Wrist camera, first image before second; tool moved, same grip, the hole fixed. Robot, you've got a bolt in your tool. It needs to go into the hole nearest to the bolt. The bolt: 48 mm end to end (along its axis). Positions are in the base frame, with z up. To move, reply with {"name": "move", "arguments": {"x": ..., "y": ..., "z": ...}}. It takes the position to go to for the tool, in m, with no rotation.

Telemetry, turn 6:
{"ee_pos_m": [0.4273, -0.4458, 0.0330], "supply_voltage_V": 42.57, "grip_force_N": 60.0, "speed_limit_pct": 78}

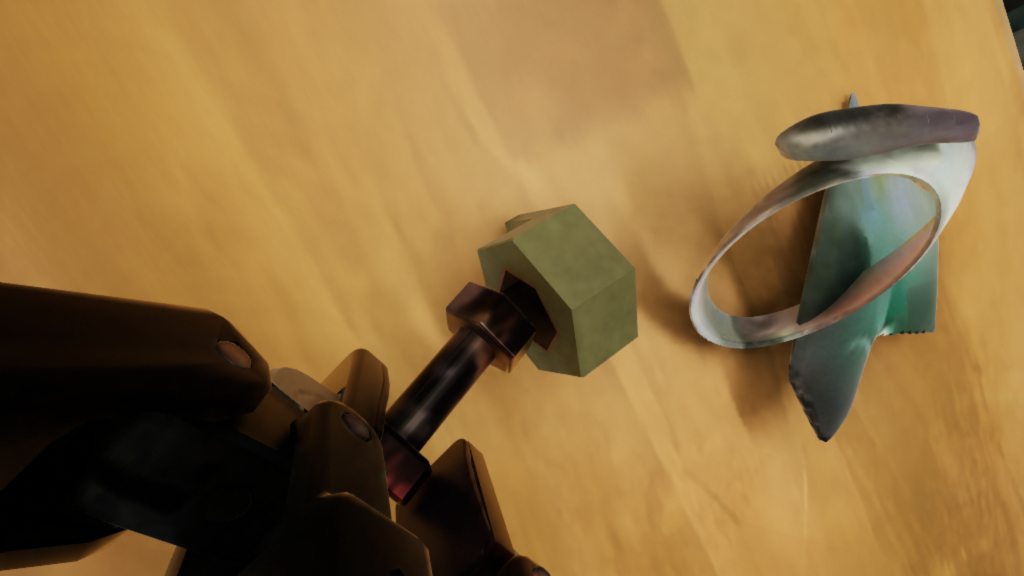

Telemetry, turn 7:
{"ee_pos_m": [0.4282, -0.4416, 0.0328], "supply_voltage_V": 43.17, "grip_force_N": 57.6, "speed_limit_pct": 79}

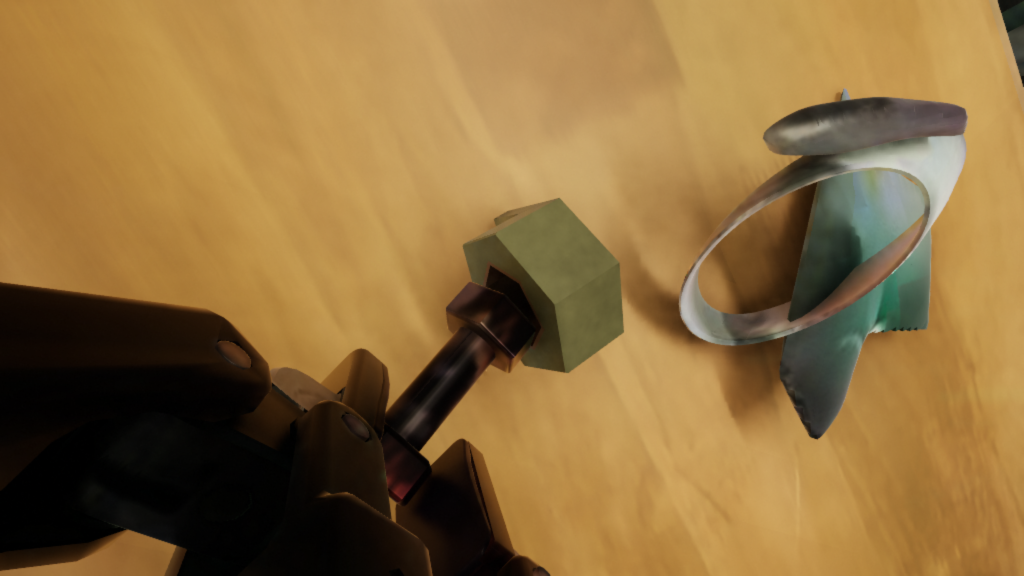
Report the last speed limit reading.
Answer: 79%
